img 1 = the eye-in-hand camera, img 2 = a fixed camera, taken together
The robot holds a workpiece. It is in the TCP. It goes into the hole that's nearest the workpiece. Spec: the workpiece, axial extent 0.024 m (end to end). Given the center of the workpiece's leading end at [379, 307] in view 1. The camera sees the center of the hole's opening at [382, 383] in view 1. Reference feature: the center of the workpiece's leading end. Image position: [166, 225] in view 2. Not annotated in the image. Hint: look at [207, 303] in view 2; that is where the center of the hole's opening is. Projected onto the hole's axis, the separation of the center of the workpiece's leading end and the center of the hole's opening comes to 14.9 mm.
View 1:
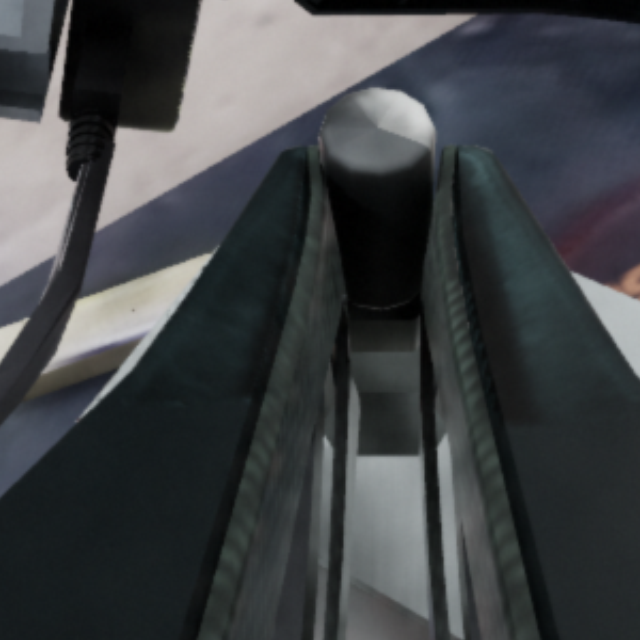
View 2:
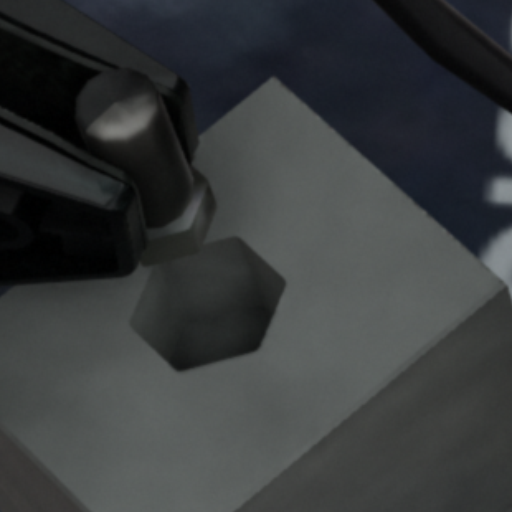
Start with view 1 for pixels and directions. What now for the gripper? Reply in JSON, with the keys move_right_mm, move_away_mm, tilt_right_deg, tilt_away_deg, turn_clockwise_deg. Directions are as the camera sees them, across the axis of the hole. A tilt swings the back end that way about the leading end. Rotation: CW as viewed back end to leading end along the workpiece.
{"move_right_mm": 0.1, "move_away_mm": 1.5, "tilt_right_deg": -1, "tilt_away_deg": 1, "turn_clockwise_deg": 0}
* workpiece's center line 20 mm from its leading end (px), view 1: [380, 160]
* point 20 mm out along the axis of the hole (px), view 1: [379, 258]
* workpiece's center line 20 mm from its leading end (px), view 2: [122, 123]
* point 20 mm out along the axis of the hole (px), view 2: [169, 202]
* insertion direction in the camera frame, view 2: [0.22, 0.54, 0.81]
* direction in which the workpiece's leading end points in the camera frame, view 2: [0.24, 0.52, 0.82]
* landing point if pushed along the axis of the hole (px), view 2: [194, 299]
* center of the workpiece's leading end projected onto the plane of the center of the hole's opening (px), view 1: [381, 397]
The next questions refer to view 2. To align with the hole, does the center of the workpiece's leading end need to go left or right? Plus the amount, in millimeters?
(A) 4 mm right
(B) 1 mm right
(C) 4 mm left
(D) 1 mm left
B
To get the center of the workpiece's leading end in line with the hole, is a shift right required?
yes
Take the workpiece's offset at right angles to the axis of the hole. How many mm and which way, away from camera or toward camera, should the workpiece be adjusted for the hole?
1 mm toward the camera.
